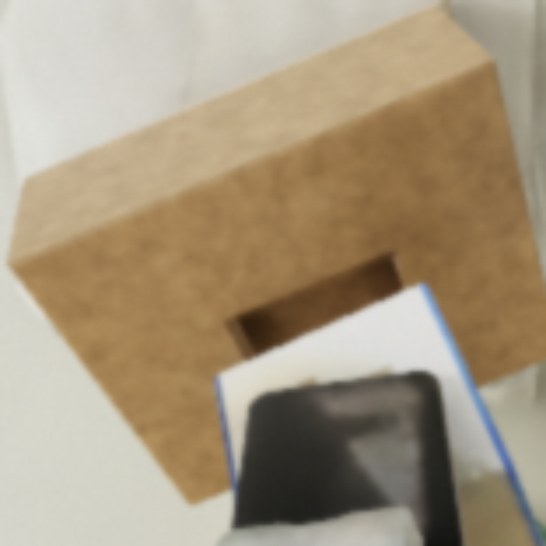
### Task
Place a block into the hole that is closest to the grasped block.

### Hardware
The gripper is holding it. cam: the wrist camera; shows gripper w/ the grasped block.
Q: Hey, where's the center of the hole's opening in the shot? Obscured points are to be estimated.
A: [338, 350]

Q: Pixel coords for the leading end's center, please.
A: [356, 394]

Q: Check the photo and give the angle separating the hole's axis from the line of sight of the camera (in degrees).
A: 40

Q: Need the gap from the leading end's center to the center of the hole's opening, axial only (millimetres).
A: 29.2

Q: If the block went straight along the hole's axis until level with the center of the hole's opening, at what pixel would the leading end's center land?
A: [317, 281]

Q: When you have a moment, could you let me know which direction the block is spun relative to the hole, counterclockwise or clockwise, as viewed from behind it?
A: Counterclockwise

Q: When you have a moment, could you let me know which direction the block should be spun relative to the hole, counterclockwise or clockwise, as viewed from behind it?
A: Clockwise

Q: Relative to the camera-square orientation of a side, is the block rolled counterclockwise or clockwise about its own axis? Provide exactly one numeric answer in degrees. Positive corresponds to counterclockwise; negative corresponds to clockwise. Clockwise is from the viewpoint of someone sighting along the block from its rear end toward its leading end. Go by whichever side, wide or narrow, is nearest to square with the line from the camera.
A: +8

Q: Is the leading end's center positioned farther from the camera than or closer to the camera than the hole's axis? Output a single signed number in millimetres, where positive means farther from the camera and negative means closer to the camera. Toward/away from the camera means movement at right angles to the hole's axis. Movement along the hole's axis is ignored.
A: -15.9

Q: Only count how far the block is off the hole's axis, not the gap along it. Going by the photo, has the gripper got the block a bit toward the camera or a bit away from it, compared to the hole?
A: A bit toward the camera, 15.9 mm.
